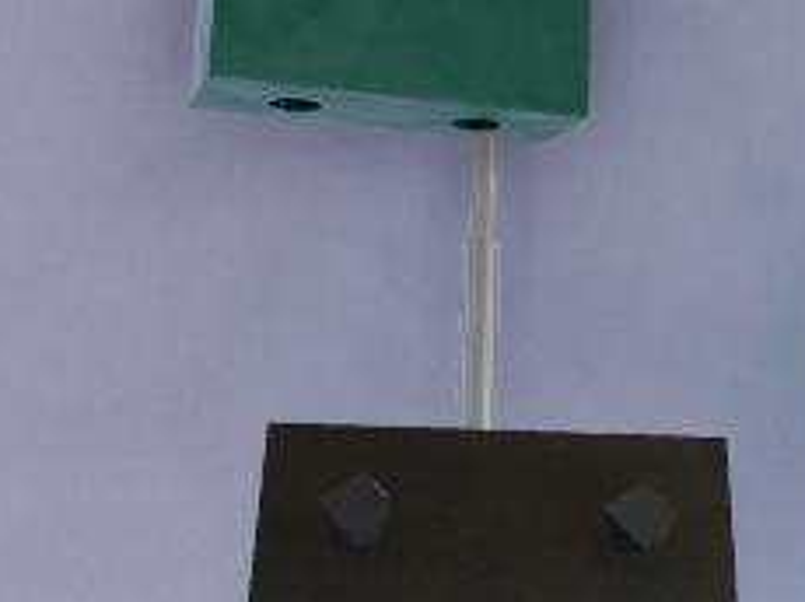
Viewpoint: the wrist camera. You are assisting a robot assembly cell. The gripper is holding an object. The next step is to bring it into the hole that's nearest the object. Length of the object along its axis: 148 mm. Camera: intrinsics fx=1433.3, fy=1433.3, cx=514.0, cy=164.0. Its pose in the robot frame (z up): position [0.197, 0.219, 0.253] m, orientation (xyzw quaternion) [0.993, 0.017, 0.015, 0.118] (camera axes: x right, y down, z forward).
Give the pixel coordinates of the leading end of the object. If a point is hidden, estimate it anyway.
(485, 135)
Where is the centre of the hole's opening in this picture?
(475, 124)
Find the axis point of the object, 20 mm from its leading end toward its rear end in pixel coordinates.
(480, 275)
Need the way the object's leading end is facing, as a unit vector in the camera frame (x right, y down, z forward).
[0.02, -0.91, 0.42]
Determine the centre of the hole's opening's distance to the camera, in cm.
19.0 cm
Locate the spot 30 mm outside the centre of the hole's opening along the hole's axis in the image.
(469, 352)
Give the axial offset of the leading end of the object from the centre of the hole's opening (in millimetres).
1.0
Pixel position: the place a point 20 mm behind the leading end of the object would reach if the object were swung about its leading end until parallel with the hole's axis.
(481, 284)
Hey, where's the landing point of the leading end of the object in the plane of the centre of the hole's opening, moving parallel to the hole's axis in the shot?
(485, 128)
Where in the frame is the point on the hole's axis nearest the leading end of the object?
(475, 131)
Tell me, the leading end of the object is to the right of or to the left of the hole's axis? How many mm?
1.3 mm right
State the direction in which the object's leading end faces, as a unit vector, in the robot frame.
[0.01, 0.78, -0.62]
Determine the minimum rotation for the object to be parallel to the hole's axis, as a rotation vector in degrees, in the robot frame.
[13, 0, 0]
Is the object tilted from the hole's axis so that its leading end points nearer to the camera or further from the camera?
further
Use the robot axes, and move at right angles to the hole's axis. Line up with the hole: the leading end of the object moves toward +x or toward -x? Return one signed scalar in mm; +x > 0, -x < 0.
-1.3
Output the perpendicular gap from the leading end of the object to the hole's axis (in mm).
2.4
